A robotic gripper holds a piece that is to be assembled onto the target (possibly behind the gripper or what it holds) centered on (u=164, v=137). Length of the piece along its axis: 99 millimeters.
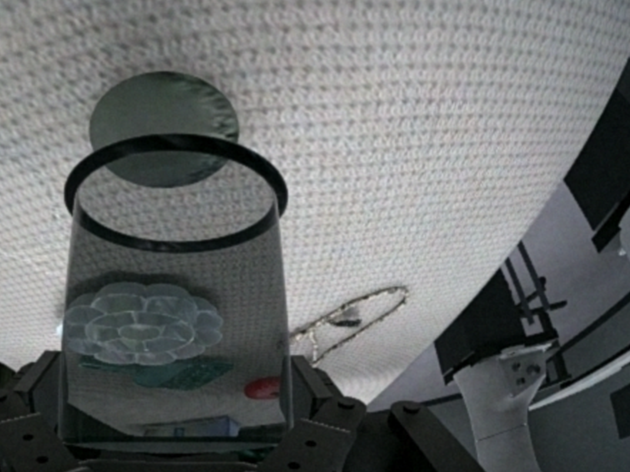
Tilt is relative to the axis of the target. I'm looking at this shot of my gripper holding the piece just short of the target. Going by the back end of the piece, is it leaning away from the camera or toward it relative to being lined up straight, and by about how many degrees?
Away from the camera, 11°
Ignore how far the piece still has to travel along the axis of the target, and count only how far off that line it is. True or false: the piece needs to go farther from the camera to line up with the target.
True
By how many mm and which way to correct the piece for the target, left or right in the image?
5.0 mm left
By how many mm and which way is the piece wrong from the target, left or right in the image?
5.0 mm right
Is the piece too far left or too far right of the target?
right
